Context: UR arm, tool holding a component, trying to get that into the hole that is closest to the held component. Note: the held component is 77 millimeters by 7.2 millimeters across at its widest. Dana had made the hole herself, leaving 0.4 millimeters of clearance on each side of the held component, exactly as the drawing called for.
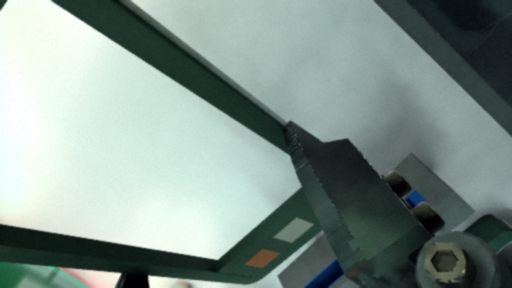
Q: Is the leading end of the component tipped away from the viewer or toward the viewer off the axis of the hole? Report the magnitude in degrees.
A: away, 4 degrees
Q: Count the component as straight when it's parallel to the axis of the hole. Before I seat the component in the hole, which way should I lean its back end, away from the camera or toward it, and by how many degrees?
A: Away from the camera, by 4 degrees.
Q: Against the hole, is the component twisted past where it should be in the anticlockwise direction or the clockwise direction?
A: clockwise
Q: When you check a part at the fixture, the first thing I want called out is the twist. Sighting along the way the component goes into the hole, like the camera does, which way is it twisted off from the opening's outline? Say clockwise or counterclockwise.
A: clockwise
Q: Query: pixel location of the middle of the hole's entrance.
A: (358, 251)
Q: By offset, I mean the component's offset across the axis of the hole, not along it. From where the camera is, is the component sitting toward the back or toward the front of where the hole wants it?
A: back
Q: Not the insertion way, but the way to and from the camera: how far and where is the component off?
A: 10.9 mm too far from the camera
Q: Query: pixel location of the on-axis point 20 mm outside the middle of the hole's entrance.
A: (340, 246)
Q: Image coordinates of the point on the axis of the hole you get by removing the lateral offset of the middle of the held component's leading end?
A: (324, 241)
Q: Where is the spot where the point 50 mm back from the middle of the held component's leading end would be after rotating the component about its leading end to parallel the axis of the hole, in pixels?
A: (235, 216)
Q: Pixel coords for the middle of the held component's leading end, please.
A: (305, 235)
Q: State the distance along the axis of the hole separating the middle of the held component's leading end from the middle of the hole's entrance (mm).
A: 35.5 mm
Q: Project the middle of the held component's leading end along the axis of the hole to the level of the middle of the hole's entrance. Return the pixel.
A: (340, 245)
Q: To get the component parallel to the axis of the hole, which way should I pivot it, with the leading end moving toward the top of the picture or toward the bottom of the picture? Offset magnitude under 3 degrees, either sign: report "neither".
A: neither
